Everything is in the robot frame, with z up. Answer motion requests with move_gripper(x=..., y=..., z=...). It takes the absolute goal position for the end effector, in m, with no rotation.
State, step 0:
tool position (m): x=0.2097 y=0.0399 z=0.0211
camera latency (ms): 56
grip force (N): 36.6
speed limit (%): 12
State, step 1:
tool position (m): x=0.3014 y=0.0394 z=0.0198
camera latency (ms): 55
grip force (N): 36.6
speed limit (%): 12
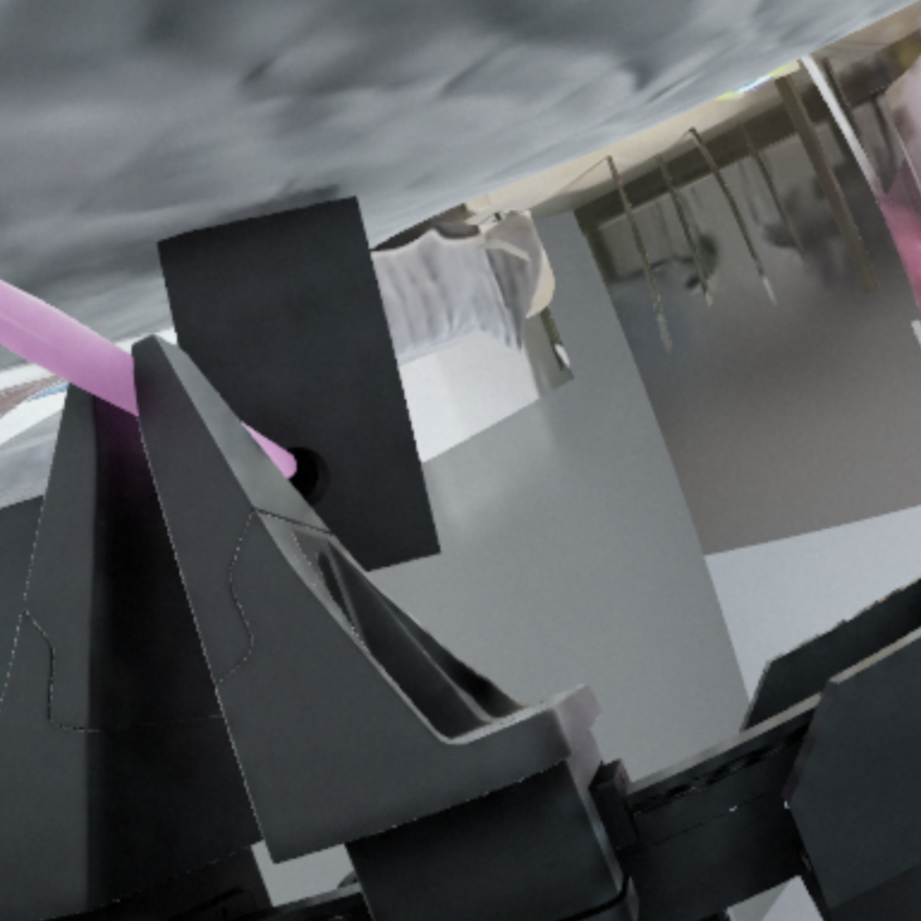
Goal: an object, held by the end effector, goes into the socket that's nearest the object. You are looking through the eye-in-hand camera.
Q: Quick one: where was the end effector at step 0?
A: x=0.2097 y=0.0399 z=0.0211
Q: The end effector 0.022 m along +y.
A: move_gripper(x=0.3014, y=0.0614, z=0.0198)
